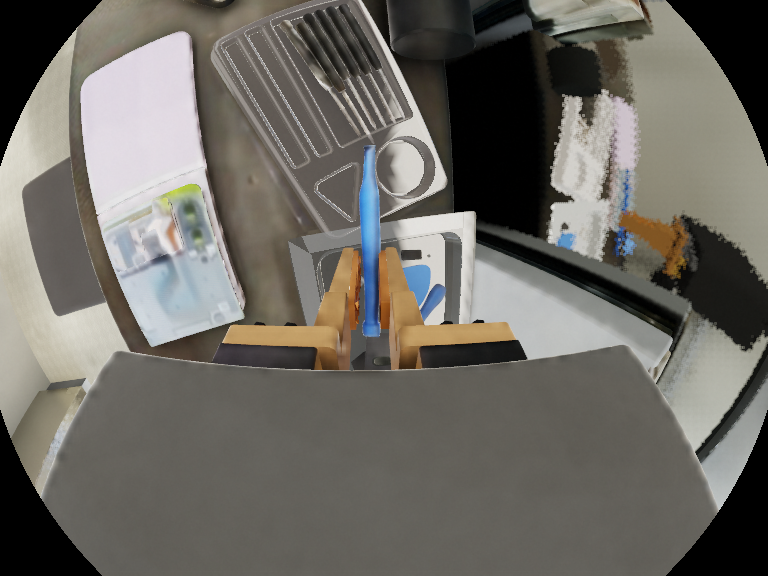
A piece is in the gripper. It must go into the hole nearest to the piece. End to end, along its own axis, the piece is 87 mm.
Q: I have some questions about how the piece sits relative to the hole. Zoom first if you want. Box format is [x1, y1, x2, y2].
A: [320, 280, 430, 390]
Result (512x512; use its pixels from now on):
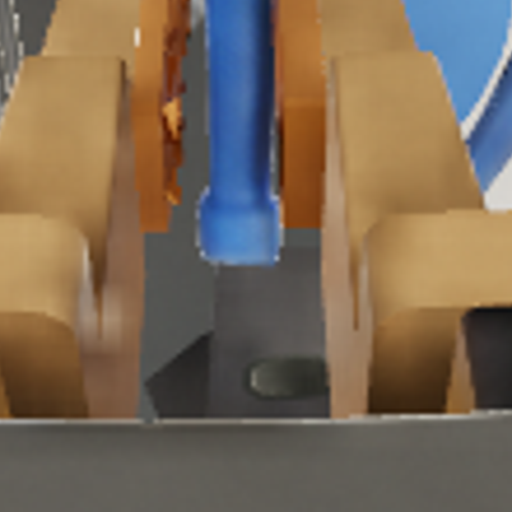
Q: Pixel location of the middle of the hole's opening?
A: [291, 377]
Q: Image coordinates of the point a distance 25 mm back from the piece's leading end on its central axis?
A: [235, 54]
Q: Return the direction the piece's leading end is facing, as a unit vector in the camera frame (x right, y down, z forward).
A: [0.00, 0.88, 0.47]
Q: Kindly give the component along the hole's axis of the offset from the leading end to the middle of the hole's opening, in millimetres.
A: 20 mm
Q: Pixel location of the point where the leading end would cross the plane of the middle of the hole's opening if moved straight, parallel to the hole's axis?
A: [247, 380]
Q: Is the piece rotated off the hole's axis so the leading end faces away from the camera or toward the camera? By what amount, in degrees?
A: Toward, 10 degrees
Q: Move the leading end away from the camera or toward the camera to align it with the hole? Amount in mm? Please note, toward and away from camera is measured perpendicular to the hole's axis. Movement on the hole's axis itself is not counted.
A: 0 mm
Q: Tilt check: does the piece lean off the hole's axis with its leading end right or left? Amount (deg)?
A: Left, 1 degree
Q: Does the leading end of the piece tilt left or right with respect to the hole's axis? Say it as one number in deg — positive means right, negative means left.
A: -1
